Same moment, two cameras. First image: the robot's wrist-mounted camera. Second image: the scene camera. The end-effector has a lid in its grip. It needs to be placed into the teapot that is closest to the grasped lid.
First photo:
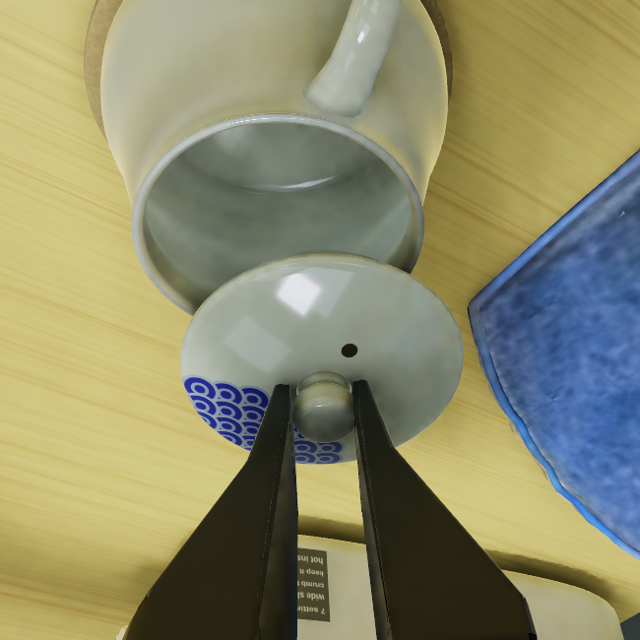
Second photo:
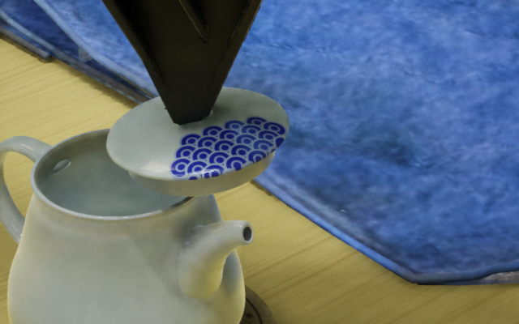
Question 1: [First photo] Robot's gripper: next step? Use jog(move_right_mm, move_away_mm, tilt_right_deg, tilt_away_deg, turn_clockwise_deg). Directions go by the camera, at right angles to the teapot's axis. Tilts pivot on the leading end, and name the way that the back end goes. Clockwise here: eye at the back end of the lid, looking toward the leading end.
jog(-8.4, -27.2, 1, 6, 0)
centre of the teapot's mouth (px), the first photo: (280, 239)
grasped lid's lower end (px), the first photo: (321, 336)
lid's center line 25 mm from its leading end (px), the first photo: (325, 413)
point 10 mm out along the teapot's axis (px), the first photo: (280, 271)
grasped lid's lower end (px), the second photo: (201, 159)
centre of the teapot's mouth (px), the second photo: (119, 171)
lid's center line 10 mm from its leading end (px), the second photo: (198, 134)
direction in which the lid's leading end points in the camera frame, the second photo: [0.11, 0.86, 0.49]
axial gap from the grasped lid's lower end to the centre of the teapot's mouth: 4 mm
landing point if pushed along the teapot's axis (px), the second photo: (201, 168)
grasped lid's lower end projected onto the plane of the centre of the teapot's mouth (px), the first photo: (321, 325)
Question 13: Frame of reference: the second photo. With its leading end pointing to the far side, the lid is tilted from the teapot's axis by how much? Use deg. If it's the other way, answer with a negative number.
-1
